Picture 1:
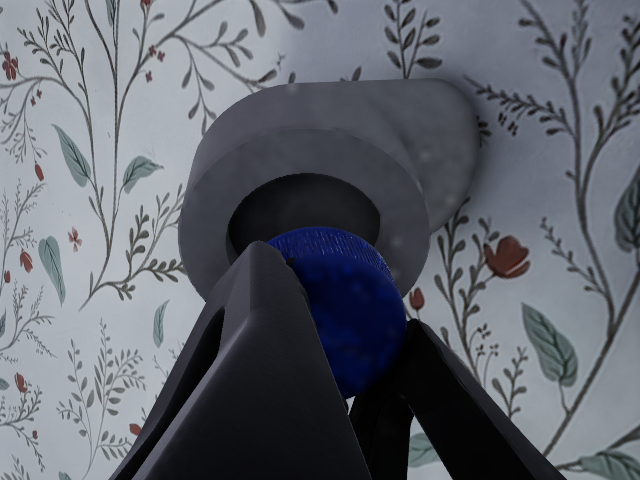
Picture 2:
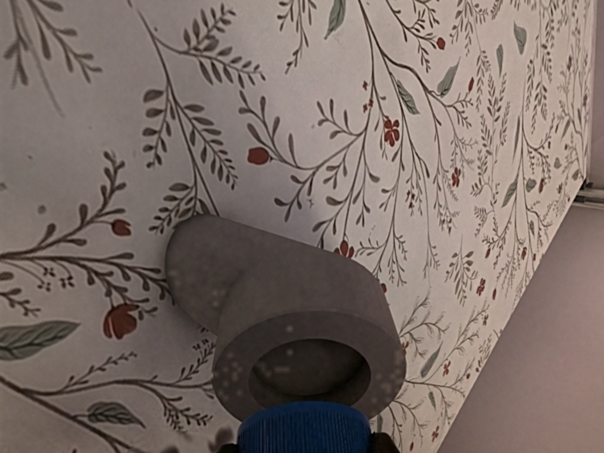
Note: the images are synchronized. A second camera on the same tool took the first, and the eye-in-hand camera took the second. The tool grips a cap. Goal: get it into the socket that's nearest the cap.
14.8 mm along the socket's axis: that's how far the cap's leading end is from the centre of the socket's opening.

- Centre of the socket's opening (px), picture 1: [305, 245]
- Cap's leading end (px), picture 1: [313, 301]
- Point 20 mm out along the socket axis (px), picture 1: [310, 306]
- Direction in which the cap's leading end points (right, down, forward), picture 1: [-0.15, -0.40, 0.90]
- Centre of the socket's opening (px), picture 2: [310, 381]
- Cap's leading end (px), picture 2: [303, 431]
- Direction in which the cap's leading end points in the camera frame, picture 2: [-0.06, -0.66, 0.75]
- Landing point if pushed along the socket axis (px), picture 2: [300, 377]
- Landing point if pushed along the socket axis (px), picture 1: [309, 257]

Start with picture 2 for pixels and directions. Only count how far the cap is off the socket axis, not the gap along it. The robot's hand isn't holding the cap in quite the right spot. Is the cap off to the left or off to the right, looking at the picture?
It's off to the left.

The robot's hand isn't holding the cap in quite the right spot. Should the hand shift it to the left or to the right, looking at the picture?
It should shift it to the right.

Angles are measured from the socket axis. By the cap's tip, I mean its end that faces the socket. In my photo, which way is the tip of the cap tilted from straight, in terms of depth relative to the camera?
Toward the camera

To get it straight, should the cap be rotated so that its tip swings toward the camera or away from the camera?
Away from the camera
